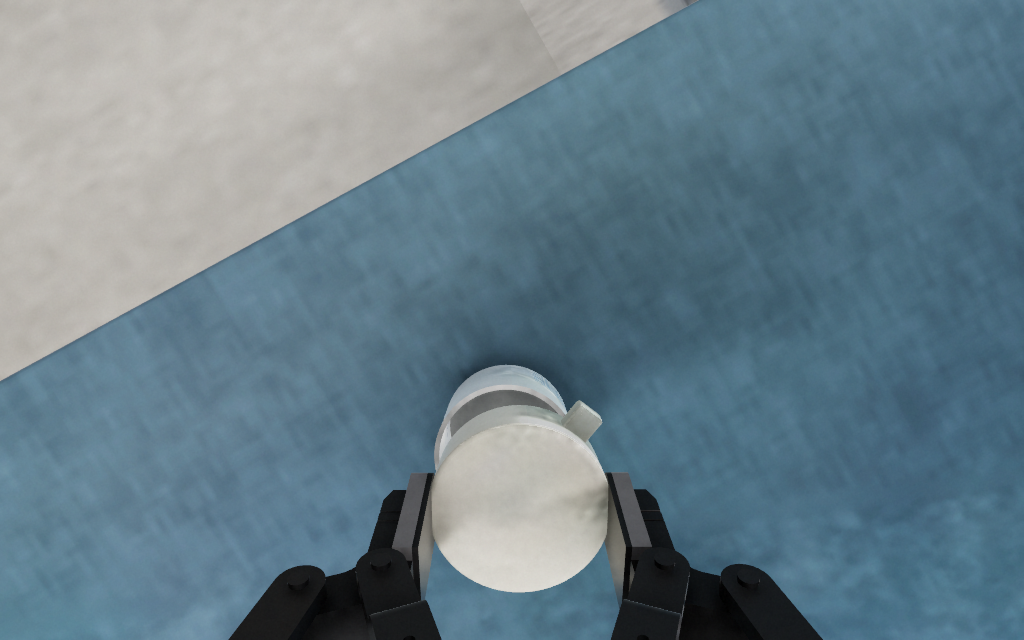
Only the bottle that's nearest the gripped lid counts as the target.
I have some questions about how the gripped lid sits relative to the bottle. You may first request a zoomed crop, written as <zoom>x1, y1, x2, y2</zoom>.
<zoom>420, 250, 710, 540</zoom>
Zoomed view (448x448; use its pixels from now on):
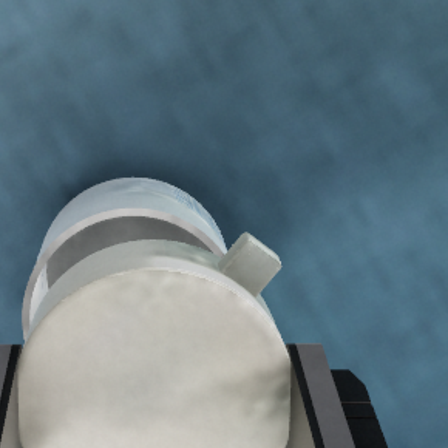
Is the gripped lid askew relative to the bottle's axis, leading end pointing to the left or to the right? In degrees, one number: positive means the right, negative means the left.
0.0
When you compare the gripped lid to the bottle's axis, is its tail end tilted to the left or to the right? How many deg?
0.0°
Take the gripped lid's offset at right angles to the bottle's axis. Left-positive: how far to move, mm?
3.9 mm
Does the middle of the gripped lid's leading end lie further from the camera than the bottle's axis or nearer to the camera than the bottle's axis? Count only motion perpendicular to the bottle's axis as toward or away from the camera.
further
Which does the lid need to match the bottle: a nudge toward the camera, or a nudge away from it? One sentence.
It needs a nudge toward the camera.
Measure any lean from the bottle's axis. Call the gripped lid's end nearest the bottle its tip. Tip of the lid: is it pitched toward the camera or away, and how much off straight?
Toward, 7.7°
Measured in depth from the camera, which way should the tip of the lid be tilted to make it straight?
Away from the camera
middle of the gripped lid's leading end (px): (152, 359)
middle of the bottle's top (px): (133, 318)
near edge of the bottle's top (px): (130, 206)
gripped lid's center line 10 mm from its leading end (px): (153, 382)
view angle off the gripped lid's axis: 25.9°
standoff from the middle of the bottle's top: 8.7 mm
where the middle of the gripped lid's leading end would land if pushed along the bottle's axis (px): (151, 346)
